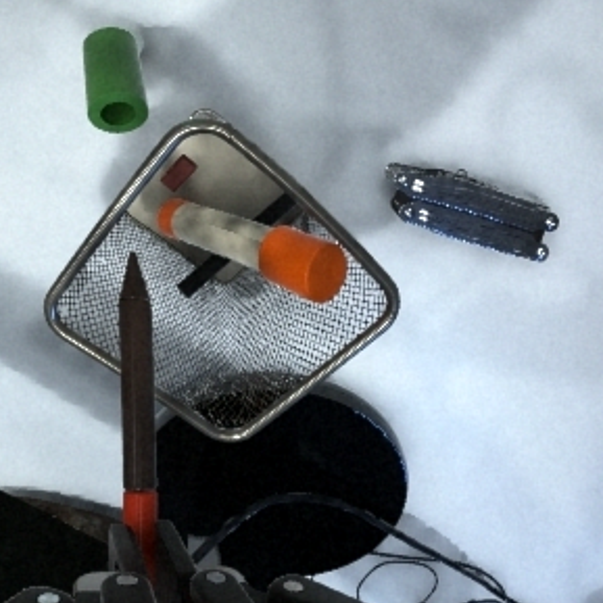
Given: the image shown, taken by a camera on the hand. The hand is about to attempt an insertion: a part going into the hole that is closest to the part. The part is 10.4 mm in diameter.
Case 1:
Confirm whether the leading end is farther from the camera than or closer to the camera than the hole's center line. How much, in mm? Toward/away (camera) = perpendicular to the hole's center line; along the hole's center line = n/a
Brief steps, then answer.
Leading end at [132, 252], hole at [118, 114]
Gap along the axis ≈ 62.7 mm
Pushed straight in, it lands at [118, 116]
Its miss has a component of 2.4 px farther from the camera
Scale that way ≈ 1.83 px/mm
Offset = 2.4 / 1.83 = 1.3 mm
Answer: 1.3 mm farther

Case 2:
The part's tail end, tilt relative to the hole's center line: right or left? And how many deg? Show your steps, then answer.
Leading end at [132, 252]
50 mm back along its center line: [138, 409]
If it were straight, that would be at [143, 403]
The difference has a component of 5.6 px left
At about 3.4 px/mm, that's 5.6 / 3.4 = 1.6 mm
Its tail end leans asin(1.6 / 50) = 2° that way, so its leading end points right
Answer: 2° left

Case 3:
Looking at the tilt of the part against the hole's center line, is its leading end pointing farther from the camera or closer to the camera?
Closer
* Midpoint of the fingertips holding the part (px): [139, 547]
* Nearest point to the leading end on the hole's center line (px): [131, 250]
